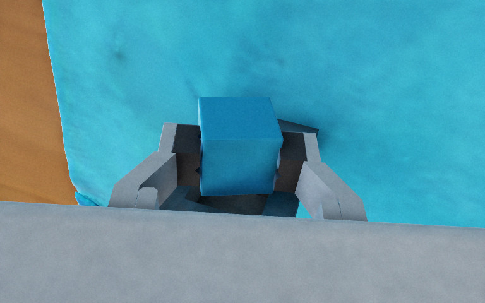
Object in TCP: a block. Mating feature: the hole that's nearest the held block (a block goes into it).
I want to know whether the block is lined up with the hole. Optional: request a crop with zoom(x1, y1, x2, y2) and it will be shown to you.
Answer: zoom(170, 90, 340, 260)
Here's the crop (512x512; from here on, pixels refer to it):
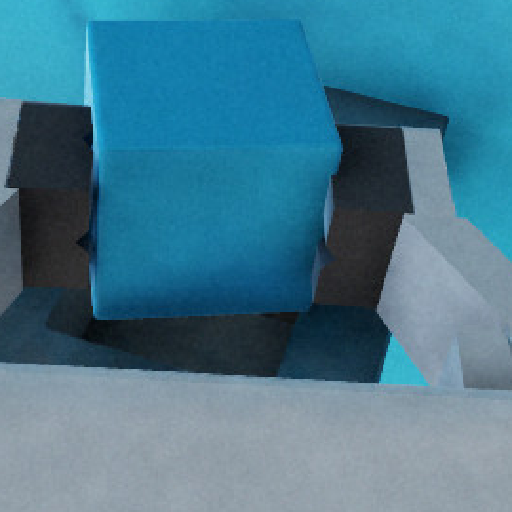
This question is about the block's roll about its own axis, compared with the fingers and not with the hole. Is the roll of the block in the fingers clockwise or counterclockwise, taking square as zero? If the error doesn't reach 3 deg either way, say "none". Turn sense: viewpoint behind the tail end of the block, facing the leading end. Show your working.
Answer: Across its leading end, its midline runs from (87, 249) to (293, 242)
Square in the fingers, that would run from (87, 239) to (295, 252)
So it's rolled about 8° counterclockwise
Answer: Counterclockwise
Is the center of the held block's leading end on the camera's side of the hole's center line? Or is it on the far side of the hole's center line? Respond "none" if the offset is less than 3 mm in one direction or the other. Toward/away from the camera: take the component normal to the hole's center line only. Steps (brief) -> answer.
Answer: Leading end at (191, 246), hole at (189, 285)
Gap along the axis ≈ 5.7 mm
Pushed straight in, it lands at (188, 275)
Its miss has a component of 9.8 px away from the camera
Scale that way ≈ 5.02 px/mm
Offset = 9.8 / 5.02 = 2.0 mm
Answer: none
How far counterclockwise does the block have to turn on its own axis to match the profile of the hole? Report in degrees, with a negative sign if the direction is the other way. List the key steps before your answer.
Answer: Across its leading end, its midline runs from (87, 249) to (293, 242)
Matched to the hole, that would run from (94, 219) to (292, 273)
So it's rolled about 25° counterclockwise
Answer: -25
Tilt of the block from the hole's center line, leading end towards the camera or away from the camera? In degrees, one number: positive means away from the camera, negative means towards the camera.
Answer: +1
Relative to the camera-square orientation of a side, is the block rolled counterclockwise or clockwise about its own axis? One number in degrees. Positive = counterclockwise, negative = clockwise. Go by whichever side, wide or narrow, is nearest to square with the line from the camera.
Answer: +11
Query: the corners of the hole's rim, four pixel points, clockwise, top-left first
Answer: (120, 192), (322, 247), (269, 394), (42, 327)
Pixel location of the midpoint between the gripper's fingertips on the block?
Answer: (208, 142)
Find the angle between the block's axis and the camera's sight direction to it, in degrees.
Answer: 46
